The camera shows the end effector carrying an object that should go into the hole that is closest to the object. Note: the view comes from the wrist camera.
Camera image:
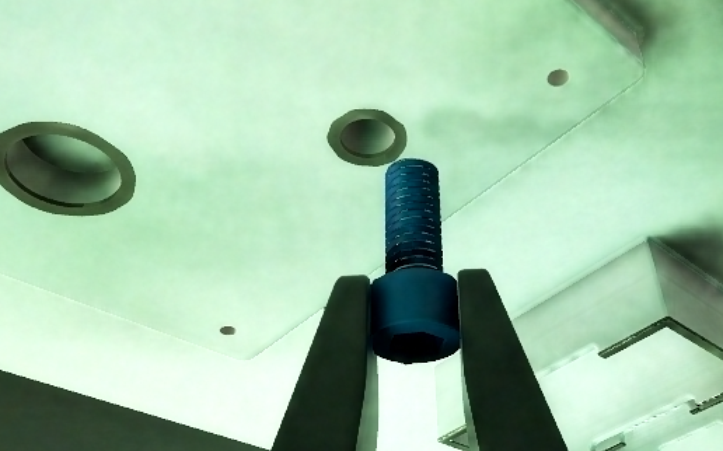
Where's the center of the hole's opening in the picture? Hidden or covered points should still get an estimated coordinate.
(367, 139)

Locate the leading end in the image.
(411, 172)

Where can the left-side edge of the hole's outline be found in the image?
(339, 139)

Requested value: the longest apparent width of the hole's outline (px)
55 px

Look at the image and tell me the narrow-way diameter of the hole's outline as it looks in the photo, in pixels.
39 px

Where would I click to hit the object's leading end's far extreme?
(411, 188)

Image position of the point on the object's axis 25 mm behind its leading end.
(415, 324)

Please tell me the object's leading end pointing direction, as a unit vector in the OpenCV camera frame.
[-0.07, -0.82, 0.57]

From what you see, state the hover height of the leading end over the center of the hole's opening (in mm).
13 mm

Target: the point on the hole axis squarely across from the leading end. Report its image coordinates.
(367, 197)

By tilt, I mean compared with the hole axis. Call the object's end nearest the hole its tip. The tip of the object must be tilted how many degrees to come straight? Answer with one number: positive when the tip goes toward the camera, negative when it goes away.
-5°

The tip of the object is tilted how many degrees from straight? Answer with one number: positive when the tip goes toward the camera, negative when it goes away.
+5°

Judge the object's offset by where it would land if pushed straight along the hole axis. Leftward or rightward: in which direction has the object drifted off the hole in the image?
Rightward

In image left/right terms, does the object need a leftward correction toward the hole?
Yes

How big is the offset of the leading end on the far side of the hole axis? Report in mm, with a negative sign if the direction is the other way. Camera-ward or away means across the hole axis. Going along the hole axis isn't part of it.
-5

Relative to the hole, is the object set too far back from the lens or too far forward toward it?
Too far forward toward the lens, 5 mm.
